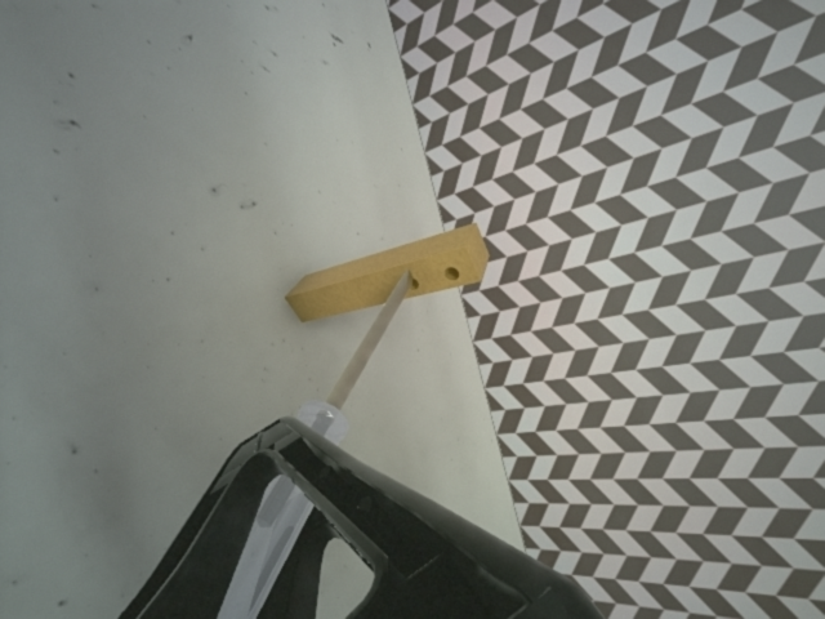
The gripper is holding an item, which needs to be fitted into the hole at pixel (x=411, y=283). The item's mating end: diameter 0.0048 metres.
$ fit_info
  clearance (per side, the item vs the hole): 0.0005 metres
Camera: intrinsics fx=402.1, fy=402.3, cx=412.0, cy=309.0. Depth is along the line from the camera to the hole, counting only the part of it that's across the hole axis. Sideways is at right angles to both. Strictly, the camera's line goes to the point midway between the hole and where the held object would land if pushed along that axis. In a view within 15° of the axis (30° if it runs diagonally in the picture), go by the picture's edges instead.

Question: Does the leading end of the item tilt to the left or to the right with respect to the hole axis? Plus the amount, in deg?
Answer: 0 degrees
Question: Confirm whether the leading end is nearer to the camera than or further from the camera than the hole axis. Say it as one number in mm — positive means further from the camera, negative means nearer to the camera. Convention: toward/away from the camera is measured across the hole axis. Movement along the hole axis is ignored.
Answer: -6
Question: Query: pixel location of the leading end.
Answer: (410, 273)
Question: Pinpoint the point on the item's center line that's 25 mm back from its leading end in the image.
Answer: (388, 311)
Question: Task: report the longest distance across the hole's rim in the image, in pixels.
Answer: 14
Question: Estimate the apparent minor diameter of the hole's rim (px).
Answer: 11
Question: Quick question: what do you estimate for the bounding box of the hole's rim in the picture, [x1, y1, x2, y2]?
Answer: [405, 277, 418, 289]
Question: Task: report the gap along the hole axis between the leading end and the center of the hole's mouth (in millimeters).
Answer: 3
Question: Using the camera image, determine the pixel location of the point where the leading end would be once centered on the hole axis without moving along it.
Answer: (409, 287)
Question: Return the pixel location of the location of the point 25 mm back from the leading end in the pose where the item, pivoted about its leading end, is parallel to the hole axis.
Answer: (388, 311)
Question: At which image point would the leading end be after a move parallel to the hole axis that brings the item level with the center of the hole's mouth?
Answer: (412, 270)
